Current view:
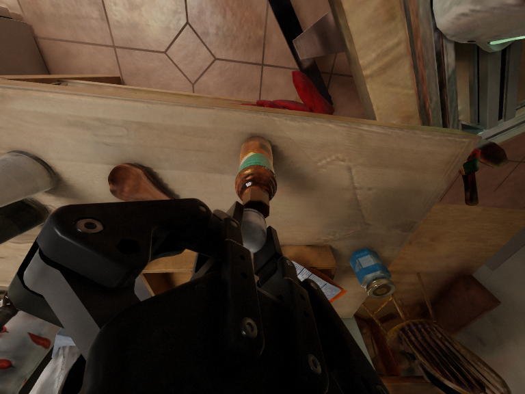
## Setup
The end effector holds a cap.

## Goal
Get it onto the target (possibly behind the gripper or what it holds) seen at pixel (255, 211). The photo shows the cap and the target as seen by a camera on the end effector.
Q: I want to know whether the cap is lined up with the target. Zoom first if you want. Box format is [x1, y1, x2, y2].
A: [210, 170, 310, 270]
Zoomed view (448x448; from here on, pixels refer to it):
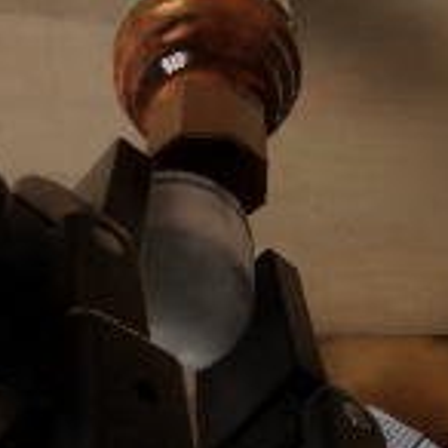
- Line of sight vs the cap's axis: 28°

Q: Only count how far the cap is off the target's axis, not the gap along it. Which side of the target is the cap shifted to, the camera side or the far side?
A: The far side, 7.2 mm.

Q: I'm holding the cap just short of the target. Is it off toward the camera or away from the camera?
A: It's off away from the camera.
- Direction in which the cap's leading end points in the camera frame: [-0.05, -0.33, 0.94]
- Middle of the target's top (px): x=206, y=183

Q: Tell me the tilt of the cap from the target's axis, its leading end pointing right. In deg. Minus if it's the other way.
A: -1
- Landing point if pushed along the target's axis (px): x=173, y=212

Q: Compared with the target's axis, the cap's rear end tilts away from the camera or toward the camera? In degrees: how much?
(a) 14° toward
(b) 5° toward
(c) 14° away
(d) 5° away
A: a

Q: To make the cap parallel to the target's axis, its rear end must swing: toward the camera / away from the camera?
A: Away
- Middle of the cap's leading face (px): x=171, y=245
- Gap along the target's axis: 9.4 mm
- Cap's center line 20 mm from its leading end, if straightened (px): x=165, y=329
